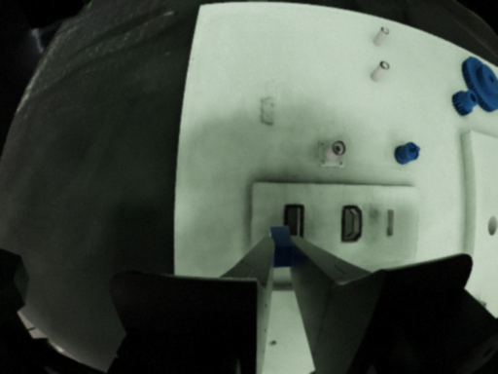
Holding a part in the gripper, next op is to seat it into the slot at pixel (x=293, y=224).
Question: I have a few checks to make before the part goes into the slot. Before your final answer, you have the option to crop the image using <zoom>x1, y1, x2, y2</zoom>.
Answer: <zoom>210, 180, 320, 290</zoom>
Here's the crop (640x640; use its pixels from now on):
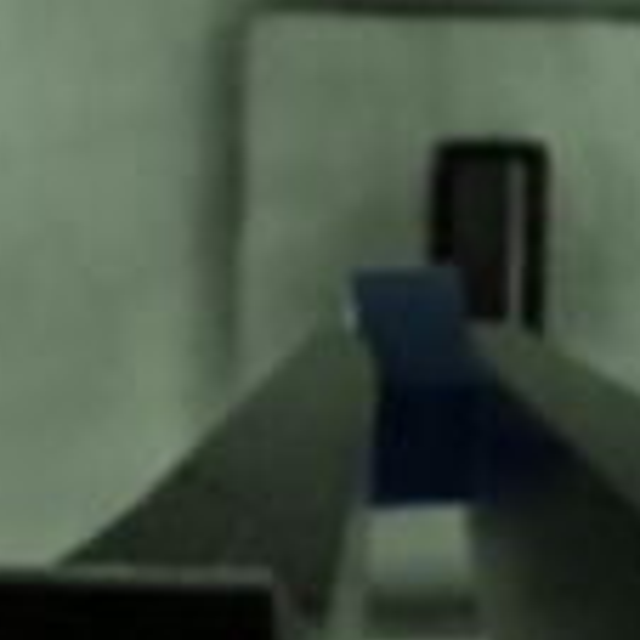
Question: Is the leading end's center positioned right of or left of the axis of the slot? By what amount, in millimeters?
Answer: 10 mm left
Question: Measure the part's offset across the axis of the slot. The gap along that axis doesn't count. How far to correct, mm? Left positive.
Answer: -10 mm
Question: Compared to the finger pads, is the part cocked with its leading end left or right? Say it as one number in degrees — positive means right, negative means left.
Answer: 0
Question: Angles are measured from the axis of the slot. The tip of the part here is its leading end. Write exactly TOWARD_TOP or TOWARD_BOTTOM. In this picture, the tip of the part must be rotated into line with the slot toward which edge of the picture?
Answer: TOWARD_BOTTOM
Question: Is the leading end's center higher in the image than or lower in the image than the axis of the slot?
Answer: lower
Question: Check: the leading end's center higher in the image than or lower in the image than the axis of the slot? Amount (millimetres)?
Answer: 8 mm lower
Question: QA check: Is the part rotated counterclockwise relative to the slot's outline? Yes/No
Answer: Yes
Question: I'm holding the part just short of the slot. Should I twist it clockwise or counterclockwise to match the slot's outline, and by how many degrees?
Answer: Clockwise, 3 degrees.
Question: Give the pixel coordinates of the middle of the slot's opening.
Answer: (487, 258)
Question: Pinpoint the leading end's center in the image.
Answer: (391, 355)
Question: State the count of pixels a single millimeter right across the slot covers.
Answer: 9.8
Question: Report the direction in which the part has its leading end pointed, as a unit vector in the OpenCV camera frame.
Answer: [0.03, -0.03, 1.00]
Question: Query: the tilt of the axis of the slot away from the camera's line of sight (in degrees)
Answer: 10
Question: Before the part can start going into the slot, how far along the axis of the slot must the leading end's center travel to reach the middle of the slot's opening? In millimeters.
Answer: Hard to tell when looking along the axis: probably 0 to 12 mm. A side view would settle it.
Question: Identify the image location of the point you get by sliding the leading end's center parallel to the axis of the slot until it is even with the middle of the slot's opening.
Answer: (384, 341)
